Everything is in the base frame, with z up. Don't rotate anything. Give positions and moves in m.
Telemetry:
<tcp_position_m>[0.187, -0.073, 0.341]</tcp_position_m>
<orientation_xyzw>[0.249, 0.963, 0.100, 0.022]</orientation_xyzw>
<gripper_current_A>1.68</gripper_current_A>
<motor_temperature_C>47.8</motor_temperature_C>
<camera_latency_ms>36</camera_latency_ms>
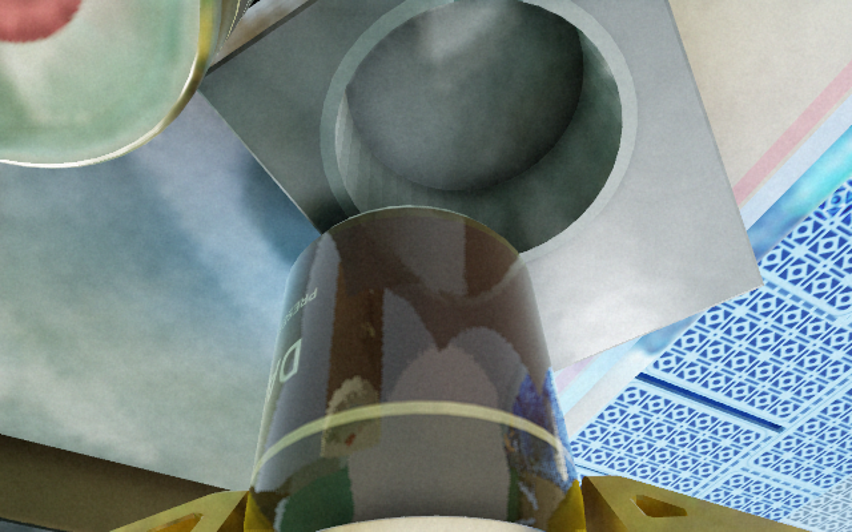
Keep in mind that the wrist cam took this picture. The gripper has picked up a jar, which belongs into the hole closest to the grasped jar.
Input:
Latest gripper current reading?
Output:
1.68 A
